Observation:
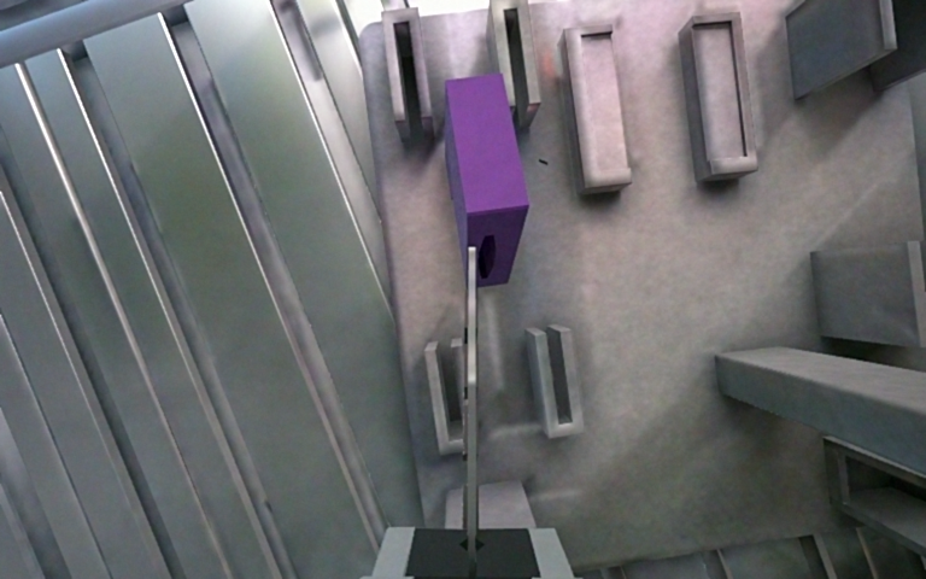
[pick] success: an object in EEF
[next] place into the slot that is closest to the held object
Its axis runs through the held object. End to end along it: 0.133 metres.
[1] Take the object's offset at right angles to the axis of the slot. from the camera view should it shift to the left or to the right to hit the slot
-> to the right
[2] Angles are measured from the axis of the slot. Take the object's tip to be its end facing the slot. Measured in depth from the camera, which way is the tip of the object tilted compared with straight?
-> Away from the camera
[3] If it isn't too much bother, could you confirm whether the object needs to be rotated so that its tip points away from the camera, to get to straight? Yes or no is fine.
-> No
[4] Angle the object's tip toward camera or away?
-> toward
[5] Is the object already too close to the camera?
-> Yes
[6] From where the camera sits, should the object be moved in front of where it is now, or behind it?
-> behind
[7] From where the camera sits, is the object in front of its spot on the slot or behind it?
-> in front
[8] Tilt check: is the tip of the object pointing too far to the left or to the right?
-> right
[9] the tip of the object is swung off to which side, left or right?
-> right
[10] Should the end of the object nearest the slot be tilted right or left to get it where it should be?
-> left
